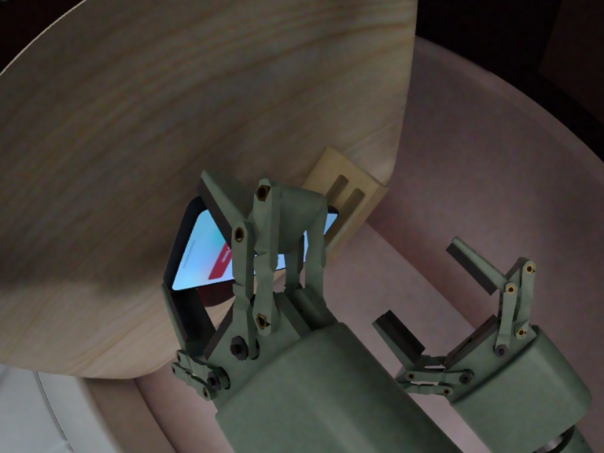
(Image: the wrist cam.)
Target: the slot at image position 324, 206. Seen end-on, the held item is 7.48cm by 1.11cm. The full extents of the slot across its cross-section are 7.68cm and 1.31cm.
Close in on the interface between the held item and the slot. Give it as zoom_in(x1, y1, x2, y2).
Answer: zoom_in(100, 90, 360, 350)
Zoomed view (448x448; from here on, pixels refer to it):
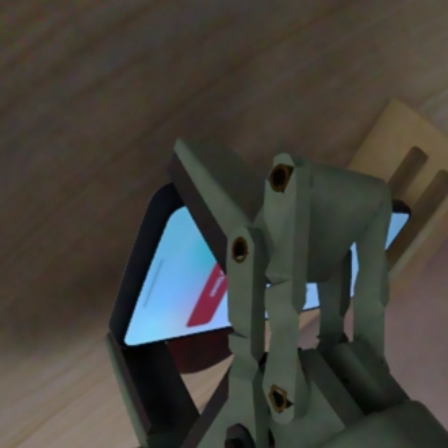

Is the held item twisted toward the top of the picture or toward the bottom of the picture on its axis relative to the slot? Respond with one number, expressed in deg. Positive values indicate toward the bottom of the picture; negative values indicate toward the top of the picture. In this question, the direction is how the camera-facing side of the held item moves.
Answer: -1

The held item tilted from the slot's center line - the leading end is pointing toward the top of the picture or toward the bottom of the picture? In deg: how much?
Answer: 0°

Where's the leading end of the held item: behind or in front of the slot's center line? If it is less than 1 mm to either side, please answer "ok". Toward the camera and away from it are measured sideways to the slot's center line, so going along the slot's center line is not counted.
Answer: Behind

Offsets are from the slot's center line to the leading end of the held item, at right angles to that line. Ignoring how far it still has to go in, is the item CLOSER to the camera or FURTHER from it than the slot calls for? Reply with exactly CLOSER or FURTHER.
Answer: FURTHER

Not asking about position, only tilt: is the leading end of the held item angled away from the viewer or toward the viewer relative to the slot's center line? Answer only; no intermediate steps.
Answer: Away

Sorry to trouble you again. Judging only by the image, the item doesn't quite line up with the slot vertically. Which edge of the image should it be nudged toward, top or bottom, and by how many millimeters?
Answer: Top, 31.3 mm

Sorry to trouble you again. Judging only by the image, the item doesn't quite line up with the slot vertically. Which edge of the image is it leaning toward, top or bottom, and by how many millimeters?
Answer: Bottom, 31.3 mm
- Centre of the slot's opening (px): (386, 201)
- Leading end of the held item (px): (377, 252)
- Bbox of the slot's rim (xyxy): [346, 143, 429, 255]
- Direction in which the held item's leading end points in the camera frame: [0.57, -0.02, 0.82]
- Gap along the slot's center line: 1.4 mm
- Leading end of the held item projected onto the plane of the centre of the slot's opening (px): (378, 252)
